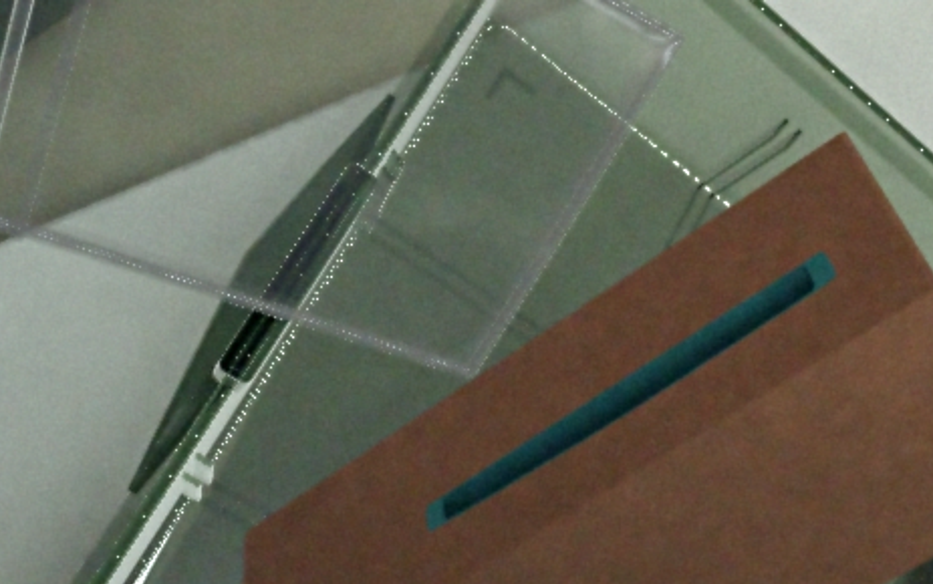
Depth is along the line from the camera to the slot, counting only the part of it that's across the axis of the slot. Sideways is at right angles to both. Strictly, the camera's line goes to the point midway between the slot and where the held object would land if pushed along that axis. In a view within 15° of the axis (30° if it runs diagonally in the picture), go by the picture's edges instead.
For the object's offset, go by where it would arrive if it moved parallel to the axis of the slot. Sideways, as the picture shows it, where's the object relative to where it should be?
Too far right
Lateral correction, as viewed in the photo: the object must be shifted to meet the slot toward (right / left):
Left
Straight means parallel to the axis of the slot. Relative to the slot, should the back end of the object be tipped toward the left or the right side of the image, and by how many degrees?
Toward the right side, 23 degrees
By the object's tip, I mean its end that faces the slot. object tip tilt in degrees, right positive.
23
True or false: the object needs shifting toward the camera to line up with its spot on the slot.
True
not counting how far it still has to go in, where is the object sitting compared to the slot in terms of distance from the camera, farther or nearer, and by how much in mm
farther, 12 mm
